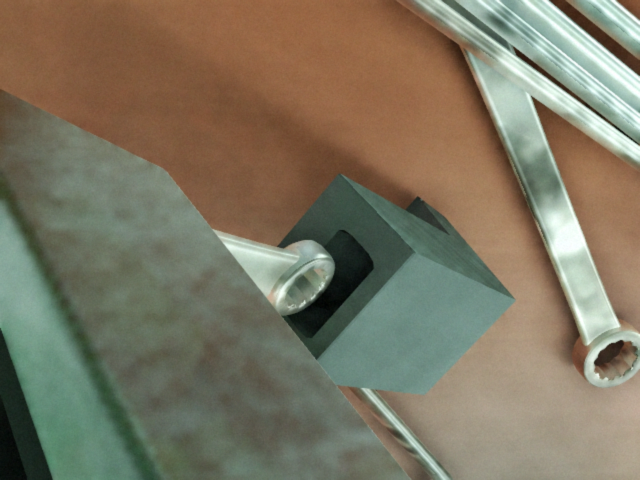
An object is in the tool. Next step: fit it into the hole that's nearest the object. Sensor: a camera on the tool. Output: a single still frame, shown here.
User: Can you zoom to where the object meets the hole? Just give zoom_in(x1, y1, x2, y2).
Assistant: zoom_in(160, 180, 400, 420)
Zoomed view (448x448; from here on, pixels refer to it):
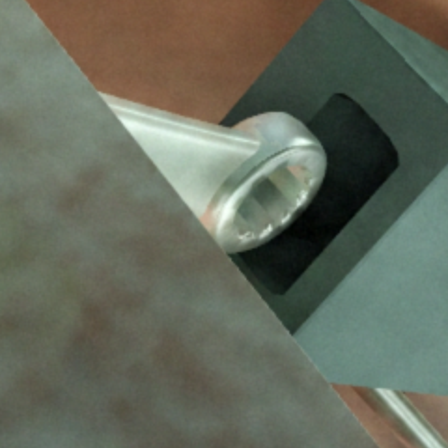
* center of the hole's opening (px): [308, 193]
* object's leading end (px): [291, 192]
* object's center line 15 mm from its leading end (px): [214, 172]
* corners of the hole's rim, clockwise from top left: [341, 84], [407, 157], [275, 303], [217, 227]
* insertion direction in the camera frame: [0.54, 0.22, 0.81]
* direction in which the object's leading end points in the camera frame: [0.49, 0.17, 0.86]
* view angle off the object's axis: 30°
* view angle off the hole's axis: 34°
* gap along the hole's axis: 1.6 mm
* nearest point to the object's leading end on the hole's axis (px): [300, 190]
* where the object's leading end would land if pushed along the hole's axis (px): [300, 195]
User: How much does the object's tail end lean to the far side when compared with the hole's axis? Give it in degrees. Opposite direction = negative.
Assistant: -5
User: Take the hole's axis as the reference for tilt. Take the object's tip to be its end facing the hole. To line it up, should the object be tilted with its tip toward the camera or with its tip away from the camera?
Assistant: Tilt it 5° with its tip toward the camera.
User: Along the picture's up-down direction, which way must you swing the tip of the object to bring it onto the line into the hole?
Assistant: Downward
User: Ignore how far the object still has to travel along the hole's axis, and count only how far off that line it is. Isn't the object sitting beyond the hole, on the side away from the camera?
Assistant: Yes
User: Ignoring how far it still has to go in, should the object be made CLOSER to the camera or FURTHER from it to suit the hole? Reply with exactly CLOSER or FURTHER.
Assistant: CLOSER
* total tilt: 5°
